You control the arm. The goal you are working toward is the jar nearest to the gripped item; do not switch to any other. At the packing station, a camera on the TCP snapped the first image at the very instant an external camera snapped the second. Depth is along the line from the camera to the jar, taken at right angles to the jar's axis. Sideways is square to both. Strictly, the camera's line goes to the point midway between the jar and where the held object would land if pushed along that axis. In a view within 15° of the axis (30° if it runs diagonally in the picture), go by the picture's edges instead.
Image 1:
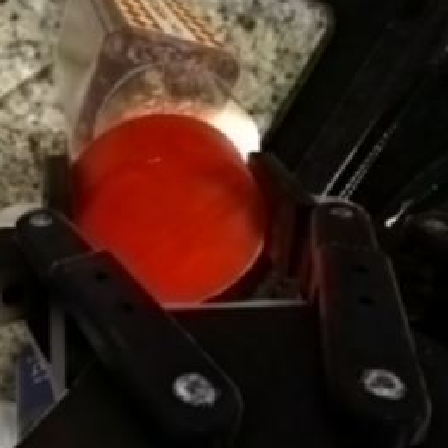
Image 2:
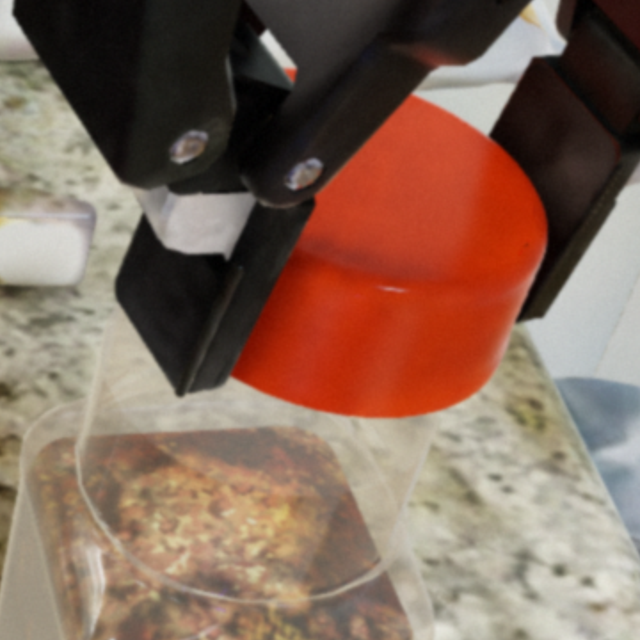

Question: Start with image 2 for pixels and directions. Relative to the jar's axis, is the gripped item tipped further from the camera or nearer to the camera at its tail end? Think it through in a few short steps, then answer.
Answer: If it were straight, the gripped item would be seen about 53° from end-on
It's seen about 55° from end-on
Its tail end leans 55 - 53 = 2° further from the camera, so its leading end points nearer to the camera
So: Further
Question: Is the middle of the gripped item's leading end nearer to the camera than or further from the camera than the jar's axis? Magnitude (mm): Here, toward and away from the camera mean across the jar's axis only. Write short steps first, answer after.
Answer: Image 2: leading end at (321, 288), jar at (272, 370)
Image 1: leading end at (155, 194), jar at (183, 162)
Let g be the gap along the axis, d the offset away from image 2's camera, and s the offset to the right in image 2
s ≈ 3.6 mm
In image 2 it looks 13.7 mm out along the axis: 0.77 g + 0.64 d - 0.01 s = 13.7
In image 1 it looks -12.1 mm across the axis (right is positive): -0.95 d - 0.31 s = -12.1
Solving: g = 8.2 mm, d = 11.6 mm
So: 11.6 mm further
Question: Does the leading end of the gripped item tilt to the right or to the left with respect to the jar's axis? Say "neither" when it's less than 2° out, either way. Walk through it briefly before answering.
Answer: Leading end at (321, 288)
20 mm back along its center line: (360, 178)
If it were straight, that would be at (353, 178)
The difference has a component of 7.1 px to the right
At about 7.09 px/mm, that's 7.1 / 7.09 = 1.0 mm
Its tail end leans asin(1.0 / 20) = 3° that way, so its leading end points to the left
So: Left
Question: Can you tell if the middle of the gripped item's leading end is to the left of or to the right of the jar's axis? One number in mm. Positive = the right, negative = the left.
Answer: 3.6
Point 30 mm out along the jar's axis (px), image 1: (213, 221)
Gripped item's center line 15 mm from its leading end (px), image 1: (165, 225)
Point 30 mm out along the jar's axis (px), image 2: (318, 205)
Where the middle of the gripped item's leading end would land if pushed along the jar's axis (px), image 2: (309, 329)
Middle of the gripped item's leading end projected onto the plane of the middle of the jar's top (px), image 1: (150, 180)
